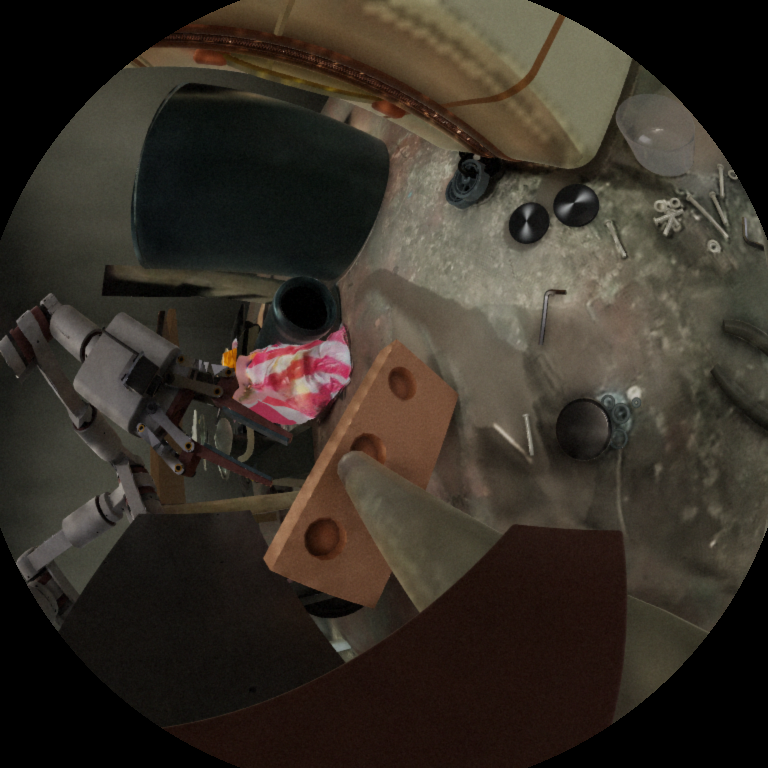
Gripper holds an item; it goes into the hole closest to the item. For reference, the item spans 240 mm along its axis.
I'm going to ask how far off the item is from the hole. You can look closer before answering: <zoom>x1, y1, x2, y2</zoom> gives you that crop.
<zoom>300, 350, 530, 580</zoom>
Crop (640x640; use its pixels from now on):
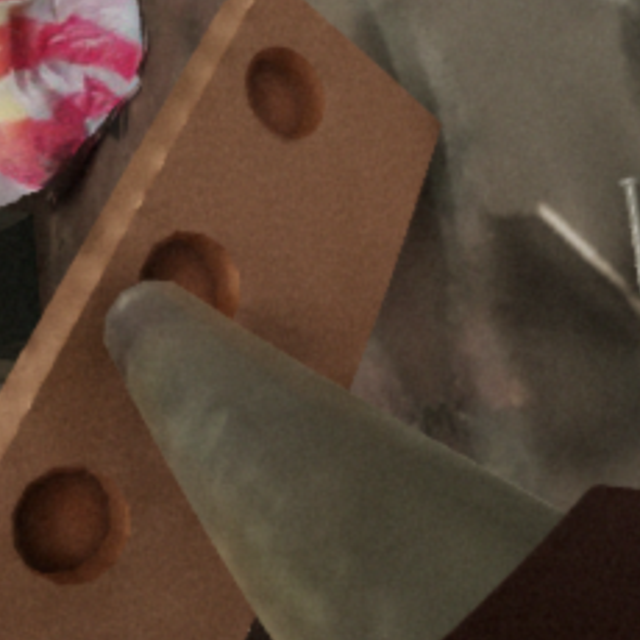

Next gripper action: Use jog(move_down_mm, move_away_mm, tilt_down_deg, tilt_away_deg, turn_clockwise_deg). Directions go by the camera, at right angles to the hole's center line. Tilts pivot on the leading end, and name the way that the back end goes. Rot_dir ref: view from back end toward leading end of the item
jog(-9.9, 17.9, -13, 18, 0)
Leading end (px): (154, 328)
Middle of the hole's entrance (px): (191, 288)
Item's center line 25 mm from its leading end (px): (173, 352)
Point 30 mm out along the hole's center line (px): (249, 277)
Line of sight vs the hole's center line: 30°
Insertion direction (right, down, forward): [-0.54, 0.29, 0.79]
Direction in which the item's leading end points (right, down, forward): [-0.27, 0.06, 0.96]
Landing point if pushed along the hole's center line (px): (140, 329)
